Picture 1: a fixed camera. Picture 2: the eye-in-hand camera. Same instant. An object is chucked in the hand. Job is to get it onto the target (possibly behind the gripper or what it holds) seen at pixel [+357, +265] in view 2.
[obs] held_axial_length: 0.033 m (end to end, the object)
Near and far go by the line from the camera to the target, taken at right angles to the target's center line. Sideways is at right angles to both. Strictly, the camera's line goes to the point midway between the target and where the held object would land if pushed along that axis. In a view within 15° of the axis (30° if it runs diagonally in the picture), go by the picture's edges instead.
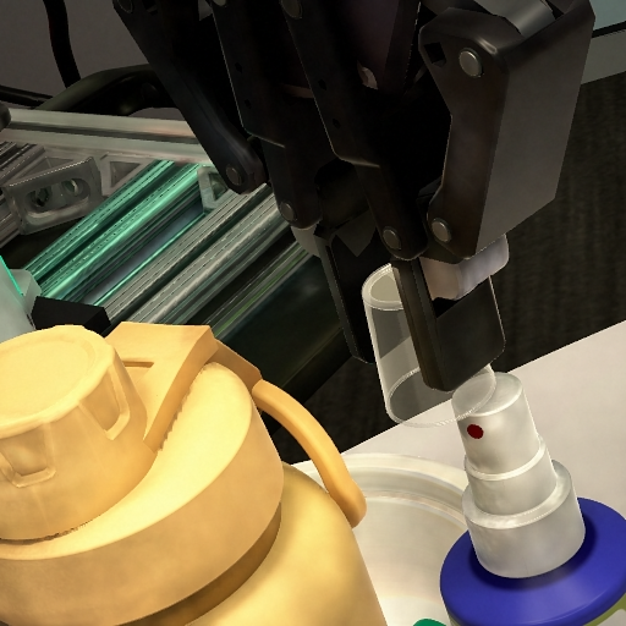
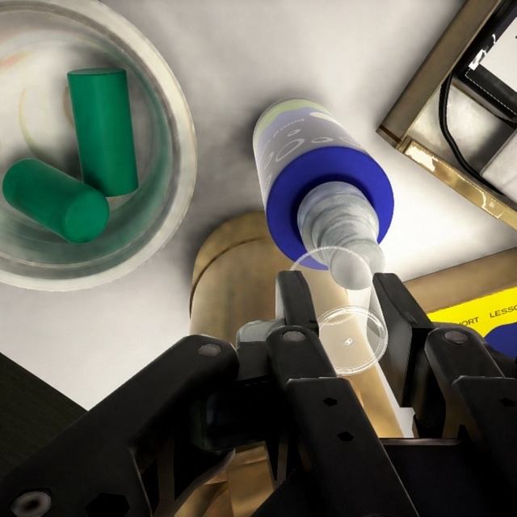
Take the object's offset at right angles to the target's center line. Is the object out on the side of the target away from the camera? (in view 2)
Yes

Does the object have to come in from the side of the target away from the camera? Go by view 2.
Yes

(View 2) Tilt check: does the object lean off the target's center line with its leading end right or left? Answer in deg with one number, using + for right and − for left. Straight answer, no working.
0.0

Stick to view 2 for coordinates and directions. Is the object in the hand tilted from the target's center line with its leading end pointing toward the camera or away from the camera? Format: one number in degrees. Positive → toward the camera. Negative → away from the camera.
+0.1

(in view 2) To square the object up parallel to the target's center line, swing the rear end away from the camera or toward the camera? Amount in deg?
0.1 degrees toward

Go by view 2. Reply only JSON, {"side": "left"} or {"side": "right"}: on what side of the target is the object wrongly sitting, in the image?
{"side": "left"}

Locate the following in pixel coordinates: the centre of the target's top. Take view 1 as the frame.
(486,392)

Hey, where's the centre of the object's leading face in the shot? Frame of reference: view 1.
(440,393)

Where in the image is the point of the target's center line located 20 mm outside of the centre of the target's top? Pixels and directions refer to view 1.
(465,324)

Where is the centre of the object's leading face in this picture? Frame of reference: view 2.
(328,286)

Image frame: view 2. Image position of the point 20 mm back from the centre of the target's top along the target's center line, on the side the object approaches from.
(372,294)

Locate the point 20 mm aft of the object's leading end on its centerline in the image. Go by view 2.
(339,317)

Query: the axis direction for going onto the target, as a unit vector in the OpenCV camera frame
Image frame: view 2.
[-0.05, -0.40, 0.92]

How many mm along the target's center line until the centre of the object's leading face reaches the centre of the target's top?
1 mm

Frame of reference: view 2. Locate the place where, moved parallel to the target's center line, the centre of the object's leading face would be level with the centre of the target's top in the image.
(327,284)

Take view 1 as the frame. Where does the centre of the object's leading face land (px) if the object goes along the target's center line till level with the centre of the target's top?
(442,398)

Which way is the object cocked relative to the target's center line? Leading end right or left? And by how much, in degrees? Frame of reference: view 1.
0.1 degrees right
